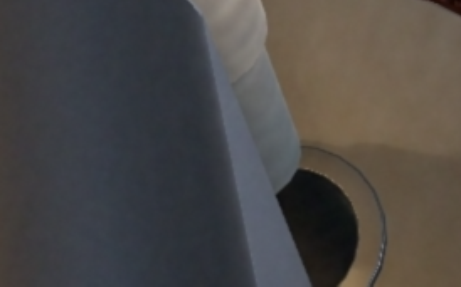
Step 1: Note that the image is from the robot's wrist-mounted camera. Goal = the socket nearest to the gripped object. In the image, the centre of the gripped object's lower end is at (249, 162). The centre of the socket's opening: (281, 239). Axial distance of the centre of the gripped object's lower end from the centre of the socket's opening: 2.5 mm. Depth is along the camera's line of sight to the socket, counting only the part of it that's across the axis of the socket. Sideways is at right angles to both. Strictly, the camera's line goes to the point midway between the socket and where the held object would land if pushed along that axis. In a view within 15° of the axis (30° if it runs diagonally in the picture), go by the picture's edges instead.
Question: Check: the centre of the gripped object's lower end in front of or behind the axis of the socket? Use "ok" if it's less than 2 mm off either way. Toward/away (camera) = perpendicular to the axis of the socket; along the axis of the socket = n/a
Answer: Behind
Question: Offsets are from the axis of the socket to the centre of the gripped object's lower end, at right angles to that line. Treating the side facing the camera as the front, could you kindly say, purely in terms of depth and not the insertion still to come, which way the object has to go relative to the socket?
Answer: Toward the front
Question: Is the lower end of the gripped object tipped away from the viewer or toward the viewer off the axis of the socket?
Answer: Toward
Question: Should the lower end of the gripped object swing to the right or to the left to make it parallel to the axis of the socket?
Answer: Right
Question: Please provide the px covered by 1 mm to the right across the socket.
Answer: 11.2
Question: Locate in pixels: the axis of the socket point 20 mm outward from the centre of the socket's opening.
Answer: (213, 131)
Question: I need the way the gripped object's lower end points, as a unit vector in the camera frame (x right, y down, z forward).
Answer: [0.28, 0.72, 0.64]
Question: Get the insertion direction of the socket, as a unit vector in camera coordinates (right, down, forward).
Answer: [0.35, 0.64, 0.68]
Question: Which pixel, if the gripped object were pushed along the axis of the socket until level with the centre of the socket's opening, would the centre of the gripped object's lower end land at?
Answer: (257, 175)
